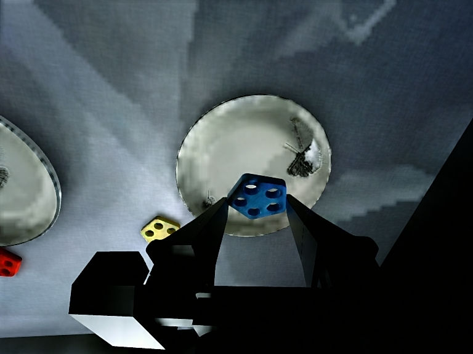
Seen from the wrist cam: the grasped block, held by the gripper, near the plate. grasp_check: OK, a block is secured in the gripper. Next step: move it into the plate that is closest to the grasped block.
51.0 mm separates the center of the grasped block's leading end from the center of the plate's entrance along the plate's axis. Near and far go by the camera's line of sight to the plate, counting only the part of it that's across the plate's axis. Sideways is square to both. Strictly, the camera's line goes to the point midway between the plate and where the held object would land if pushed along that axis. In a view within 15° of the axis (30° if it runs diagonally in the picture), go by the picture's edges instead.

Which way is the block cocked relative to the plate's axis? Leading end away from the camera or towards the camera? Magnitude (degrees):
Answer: towards, 13°

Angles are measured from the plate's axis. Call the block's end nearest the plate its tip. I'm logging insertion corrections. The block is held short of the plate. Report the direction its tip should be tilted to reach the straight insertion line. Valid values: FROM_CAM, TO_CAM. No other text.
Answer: FROM_CAM

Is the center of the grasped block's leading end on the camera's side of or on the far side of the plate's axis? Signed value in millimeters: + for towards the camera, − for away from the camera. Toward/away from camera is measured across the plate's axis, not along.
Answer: 12.5

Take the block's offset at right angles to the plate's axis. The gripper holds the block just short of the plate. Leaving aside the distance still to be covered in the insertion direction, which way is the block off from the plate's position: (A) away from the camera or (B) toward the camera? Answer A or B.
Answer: B

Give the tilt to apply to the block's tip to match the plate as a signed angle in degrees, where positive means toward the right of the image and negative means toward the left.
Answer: -14°

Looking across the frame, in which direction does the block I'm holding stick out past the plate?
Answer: To the left.

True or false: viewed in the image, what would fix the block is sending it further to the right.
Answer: True
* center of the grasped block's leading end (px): [257, 194]
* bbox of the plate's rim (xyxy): [177, 97, 329, 235]
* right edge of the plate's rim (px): [328, 149]
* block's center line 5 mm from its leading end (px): [257, 198]
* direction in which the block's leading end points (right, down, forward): [0.06, -0.69, 0.72]
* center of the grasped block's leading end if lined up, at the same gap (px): [266, 203]
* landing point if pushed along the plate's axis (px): [248, 170]
